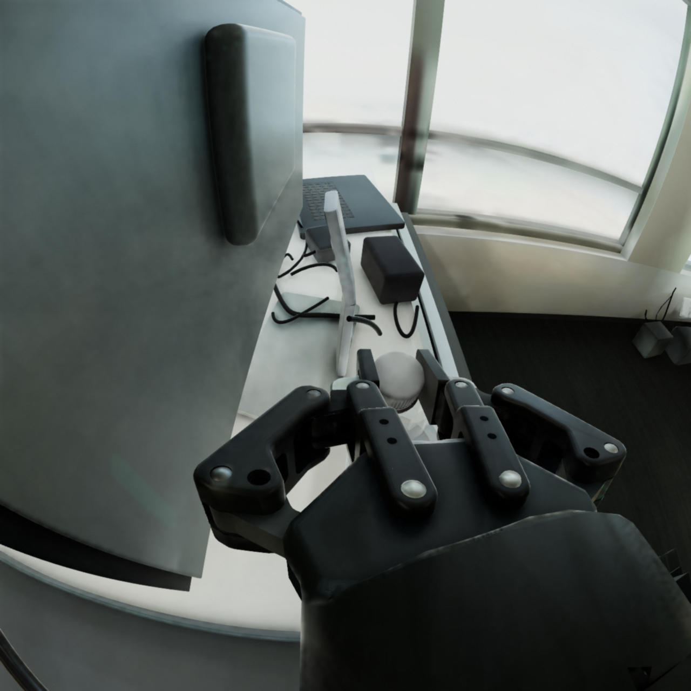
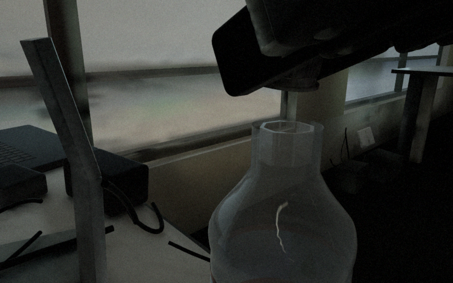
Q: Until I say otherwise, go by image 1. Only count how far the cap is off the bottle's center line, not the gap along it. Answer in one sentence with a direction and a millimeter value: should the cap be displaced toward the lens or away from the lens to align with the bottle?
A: It should be displaced 7 mm away from the lens.
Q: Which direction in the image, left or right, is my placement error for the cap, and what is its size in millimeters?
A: Left, 9 mm
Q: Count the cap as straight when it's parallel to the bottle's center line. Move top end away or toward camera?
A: away
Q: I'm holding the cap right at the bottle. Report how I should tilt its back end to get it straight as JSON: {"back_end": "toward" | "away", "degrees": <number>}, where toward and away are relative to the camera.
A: {"back_end": "away", "degrees": 10}
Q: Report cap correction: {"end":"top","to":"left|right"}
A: {"end":"top","to":"left"}
